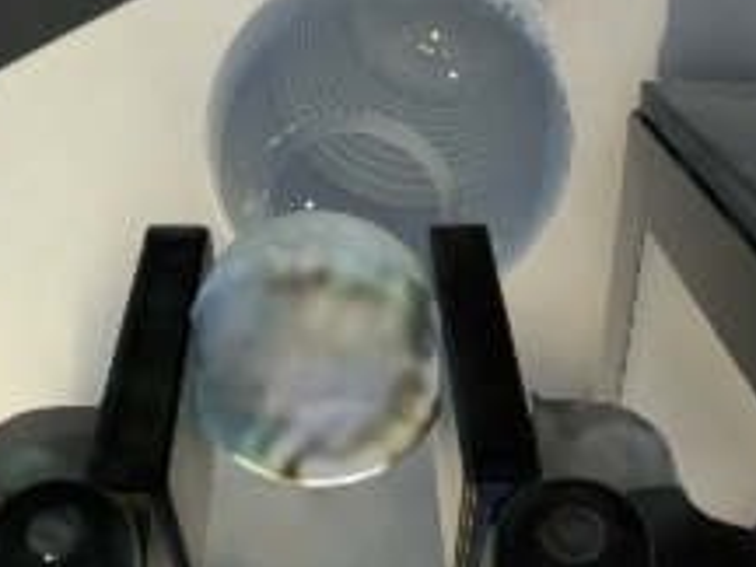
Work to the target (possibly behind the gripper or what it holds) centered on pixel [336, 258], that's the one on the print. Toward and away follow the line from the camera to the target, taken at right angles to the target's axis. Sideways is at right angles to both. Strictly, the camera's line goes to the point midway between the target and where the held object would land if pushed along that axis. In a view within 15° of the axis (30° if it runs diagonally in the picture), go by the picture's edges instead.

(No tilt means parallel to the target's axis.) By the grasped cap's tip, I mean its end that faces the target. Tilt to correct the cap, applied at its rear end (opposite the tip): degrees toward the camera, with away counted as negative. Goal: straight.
-12°

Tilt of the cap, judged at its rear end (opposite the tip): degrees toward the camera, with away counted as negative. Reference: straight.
12°

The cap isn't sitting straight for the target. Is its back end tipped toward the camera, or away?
Toward

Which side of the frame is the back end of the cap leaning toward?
Right

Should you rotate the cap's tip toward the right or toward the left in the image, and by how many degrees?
Toward the right, 6°

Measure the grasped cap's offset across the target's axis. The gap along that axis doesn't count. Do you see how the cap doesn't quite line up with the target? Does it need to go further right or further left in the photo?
It needs to go further left.

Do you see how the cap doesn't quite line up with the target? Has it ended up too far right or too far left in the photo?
It's ended up too far right.

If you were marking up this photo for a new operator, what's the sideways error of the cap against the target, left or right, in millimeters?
Right, 0.9 mm

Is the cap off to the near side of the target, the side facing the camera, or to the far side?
far

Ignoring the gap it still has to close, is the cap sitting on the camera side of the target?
No

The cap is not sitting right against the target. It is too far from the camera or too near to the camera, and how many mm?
Too far from the camera, by 2.1 mm.
